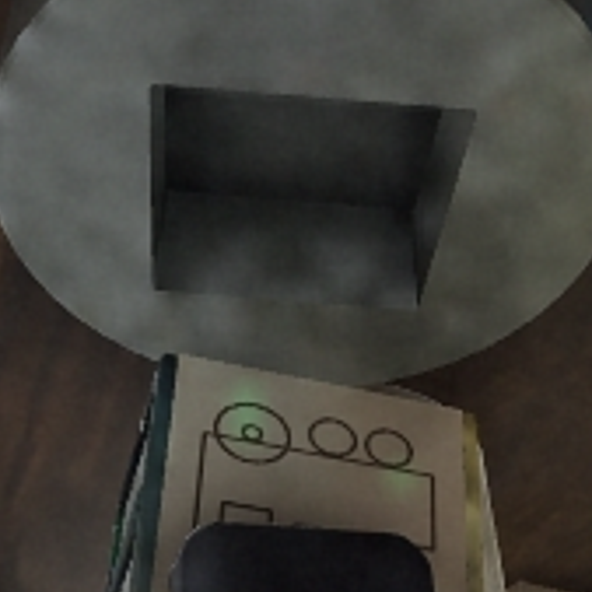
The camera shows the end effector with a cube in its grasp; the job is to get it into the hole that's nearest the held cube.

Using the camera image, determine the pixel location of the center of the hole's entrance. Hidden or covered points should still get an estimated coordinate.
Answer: (297, 209)
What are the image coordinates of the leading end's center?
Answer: (282, 457)
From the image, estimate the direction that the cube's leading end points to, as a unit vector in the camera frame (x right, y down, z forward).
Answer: [0.08, -0.88, 0.47]
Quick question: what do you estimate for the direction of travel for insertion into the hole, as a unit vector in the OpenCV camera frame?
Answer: [0.07, -0.89, 0.46]
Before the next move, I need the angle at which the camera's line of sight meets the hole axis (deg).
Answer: 45.8°
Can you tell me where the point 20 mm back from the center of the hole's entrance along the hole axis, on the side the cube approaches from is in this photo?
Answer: (291, 347)
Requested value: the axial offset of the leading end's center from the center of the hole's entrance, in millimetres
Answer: 31.8 mm
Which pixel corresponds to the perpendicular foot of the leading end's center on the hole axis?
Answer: (287, 439)
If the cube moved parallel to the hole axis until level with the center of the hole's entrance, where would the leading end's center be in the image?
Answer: (293, 230)
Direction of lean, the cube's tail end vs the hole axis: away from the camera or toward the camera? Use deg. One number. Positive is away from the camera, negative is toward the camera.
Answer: -0.7
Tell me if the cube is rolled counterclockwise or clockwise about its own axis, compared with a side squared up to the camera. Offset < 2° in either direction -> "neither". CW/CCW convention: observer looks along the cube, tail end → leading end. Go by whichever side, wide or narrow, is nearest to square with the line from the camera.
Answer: Clockwise
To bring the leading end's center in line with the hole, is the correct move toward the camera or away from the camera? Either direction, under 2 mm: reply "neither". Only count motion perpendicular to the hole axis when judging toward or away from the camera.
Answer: Toward
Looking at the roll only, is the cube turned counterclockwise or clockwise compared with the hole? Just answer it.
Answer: Clockwise
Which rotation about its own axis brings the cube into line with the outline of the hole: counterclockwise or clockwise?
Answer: Counterclockwise
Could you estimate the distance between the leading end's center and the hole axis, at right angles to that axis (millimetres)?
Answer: 3.4 mm
